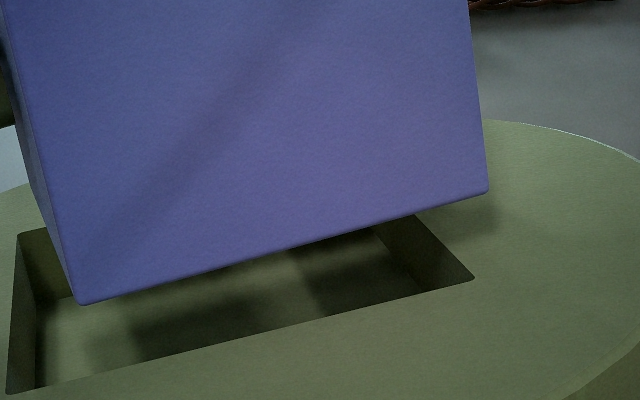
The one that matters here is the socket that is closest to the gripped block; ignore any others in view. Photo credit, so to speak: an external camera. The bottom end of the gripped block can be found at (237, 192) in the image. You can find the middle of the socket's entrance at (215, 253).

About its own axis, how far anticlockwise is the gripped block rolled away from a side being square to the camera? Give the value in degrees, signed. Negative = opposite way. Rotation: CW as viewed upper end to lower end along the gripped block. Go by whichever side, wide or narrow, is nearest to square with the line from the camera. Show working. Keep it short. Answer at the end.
Across its lower end, its midline runs from (51, 241) to (408, 147)
Square to the camera, that would run from (50, 228) to (420, 156)
So it's rolled about 12° anticlockwise
Answer: 12
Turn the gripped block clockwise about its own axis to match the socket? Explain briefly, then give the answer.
Across its lower end, its midline runs from (51, 241) to (408, 147)
Matched to the socket, that would run from (49, 234) to (415, 152)
So it's rolled about 7° anticlockwise
Answer: yes
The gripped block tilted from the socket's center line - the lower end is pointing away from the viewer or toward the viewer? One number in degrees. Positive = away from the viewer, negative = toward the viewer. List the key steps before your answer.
Lower end at (237, 192)
30 mm back along its center line: (201, 7)
If it were straight, that would be at (200, 8)
The difference has a component of 0.2 px away from the viewer
At about 1.06 px/mm, that's 0.2 / 1.06 = 0.2 mm
Its upper end leans asin(0.2 / 30) = 0° that way
Answer: 0
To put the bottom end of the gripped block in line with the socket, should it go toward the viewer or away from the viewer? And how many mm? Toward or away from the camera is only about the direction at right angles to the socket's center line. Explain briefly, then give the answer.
Lower end at (237, 192), socket at (215, 253)
Gap along the axis ≈ 8.9 mm
Pushed straight in, it lands at (247, 243)
Its miss has a component of 3.4 px away from the viewer
Scale that way ≈ 2.2 px/mm
Offset = 3.4 / 2.2 = 1.5 mm
Answer: toward, 1.5 mm
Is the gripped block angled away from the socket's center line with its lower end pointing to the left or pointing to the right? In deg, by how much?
0°
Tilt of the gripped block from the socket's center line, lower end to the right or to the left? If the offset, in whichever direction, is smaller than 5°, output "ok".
ok
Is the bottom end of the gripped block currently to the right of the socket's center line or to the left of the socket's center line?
right
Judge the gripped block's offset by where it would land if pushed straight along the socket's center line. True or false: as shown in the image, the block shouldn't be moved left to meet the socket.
False
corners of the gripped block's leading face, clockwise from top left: (31, 190), (344, 112), (493, 194), (78, 310)
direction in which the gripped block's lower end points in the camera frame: [0.16, 0.93, 0.33]
